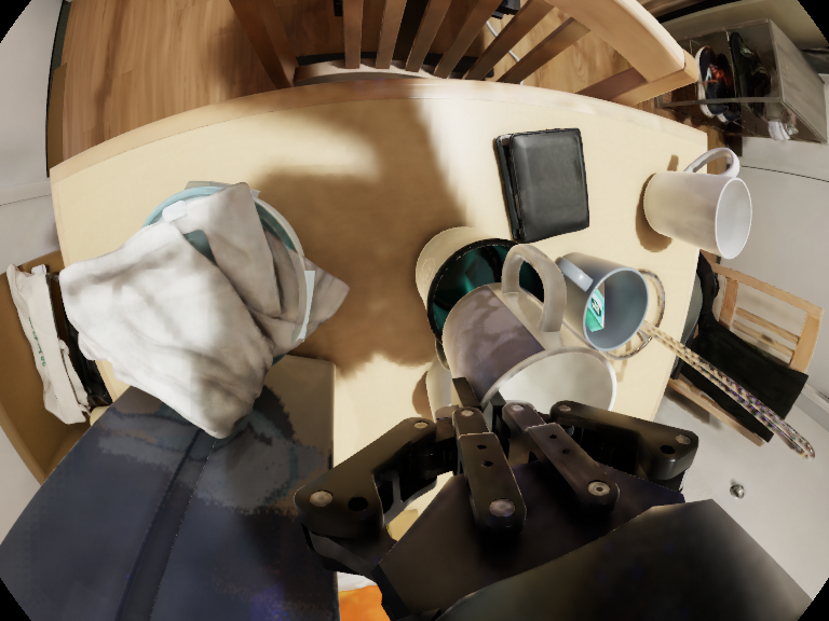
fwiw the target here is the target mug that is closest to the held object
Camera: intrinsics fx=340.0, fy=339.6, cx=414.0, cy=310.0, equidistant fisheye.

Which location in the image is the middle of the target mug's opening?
(492, 304)
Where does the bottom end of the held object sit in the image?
(494, 333)
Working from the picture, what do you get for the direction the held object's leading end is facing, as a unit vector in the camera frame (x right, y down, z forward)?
[-0.09, -0.38, 0.92]
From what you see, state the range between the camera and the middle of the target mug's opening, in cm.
26.9 cm
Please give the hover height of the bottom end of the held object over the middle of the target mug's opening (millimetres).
33.7
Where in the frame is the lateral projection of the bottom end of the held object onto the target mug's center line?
(508, 321)
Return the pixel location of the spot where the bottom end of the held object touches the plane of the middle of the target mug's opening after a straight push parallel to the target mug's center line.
(479, 314)
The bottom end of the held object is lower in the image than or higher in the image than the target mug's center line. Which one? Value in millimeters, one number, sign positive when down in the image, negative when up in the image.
8.5
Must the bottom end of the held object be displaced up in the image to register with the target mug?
yes
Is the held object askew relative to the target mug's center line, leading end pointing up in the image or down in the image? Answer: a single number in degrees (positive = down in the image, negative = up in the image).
-1
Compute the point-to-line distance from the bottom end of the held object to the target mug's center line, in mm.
13.0
